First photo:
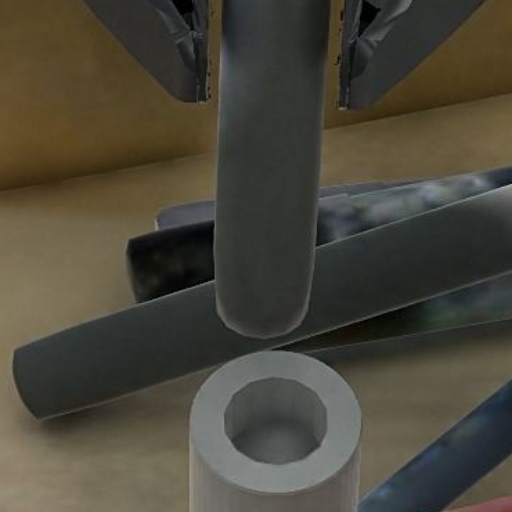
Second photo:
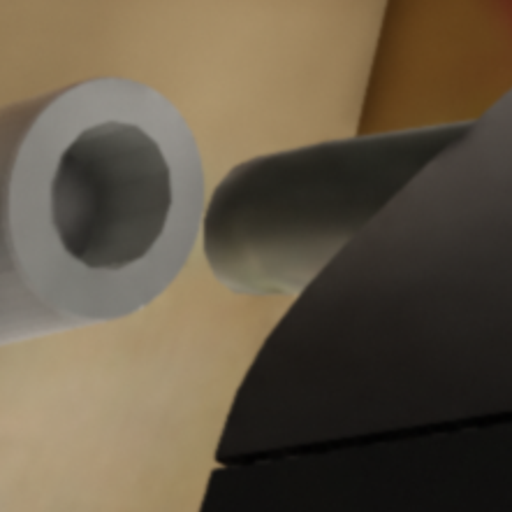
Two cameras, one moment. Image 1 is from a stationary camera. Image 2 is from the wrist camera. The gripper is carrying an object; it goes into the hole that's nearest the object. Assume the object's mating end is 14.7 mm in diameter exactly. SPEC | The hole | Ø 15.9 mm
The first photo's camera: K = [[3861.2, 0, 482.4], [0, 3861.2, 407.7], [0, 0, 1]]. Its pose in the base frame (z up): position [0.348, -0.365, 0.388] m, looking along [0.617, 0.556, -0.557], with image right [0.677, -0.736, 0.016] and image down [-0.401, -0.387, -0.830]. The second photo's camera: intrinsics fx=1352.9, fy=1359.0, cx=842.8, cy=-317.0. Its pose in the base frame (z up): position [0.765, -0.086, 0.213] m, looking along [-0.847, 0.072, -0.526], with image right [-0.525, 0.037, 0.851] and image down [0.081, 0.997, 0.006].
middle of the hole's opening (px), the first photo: (276, 420)
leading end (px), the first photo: (261, 310)
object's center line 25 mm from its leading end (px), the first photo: (267, 193)
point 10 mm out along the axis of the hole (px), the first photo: (277, 383)
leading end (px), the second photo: (247, 225)
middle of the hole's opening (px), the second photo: (113, 193)
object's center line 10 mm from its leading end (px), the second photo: (317, 217)
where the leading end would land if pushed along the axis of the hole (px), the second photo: (109, 259)
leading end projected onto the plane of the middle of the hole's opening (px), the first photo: (259, 385)

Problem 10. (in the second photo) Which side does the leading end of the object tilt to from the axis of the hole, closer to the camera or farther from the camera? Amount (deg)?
4° farther

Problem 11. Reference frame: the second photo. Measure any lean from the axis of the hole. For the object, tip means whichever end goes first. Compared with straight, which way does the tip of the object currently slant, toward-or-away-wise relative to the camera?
Away from the camera

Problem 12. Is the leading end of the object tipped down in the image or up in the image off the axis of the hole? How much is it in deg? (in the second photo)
5° up

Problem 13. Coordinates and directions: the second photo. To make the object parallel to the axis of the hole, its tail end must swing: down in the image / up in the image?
up

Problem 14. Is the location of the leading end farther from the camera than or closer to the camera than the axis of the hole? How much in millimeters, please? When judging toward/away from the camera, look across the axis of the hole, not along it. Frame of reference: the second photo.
1.4 mm closer
